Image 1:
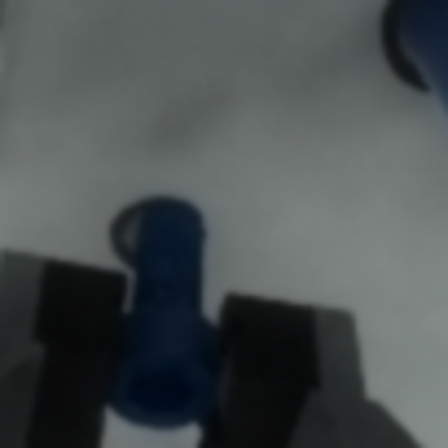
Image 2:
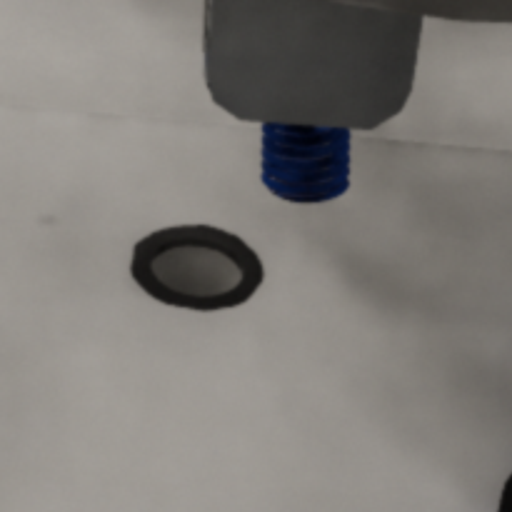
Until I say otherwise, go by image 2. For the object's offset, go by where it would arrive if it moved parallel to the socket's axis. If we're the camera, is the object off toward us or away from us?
away from us

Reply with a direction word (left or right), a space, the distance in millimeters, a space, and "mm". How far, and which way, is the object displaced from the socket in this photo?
right 9 mm

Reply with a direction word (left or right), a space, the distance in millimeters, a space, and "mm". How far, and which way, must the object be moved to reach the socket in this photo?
left 9 mm

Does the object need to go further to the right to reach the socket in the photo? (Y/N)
N

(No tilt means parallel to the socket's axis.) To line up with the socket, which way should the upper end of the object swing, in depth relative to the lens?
Toward the lens

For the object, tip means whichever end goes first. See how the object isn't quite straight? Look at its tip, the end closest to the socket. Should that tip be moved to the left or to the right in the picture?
Left

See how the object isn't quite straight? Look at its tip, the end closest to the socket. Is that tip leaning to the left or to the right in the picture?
Right
